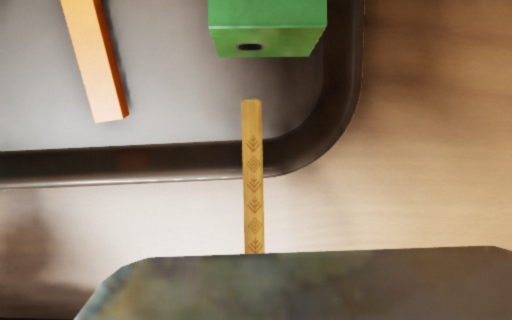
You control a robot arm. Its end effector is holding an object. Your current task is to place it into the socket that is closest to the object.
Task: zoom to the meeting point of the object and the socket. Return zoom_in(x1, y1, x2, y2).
zoom_in(140, 10, 320, 190)
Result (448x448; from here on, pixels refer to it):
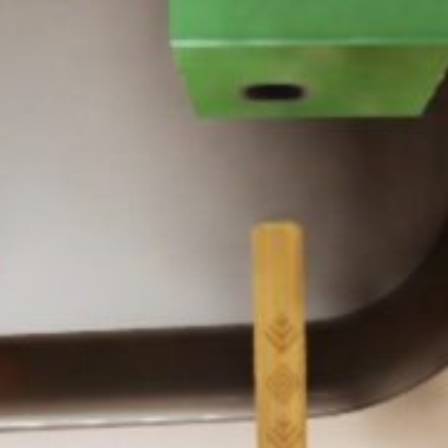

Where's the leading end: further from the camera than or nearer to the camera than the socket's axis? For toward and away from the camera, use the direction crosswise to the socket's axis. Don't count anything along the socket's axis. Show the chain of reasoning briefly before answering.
Leading end at [277, 223], socket at [273, 92]
Gap along the axis ≈ 17.2 mm
Pushed straight in, it lands at [275, 98]
Its miss has a component of 6.4 px further from the camera
Scale that way ≈ 1.89 px/mm
Offset = 6.4 / 1.89 = 3.4 mm
So: further

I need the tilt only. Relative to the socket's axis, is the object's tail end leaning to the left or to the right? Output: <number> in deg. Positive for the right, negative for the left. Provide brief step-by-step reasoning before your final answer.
Leading end at [277, 223]
20 mm back along its center line: [280, 367]
If it were straight, that would be at [279, 367]
The difference has a component of 1.2 px to the right
At about 7.19 px/mm, that's 1.2 / 7.19 = 0.2 mm
Its tail end leans asin(0.2 / 20) = 1° that way, so its leading end points to the left
So: +1

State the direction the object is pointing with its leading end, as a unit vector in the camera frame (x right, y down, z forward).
[-0.02, -1.00, 0.00]

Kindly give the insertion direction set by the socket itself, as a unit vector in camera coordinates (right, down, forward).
[-0.01, -1.00, -0.01]
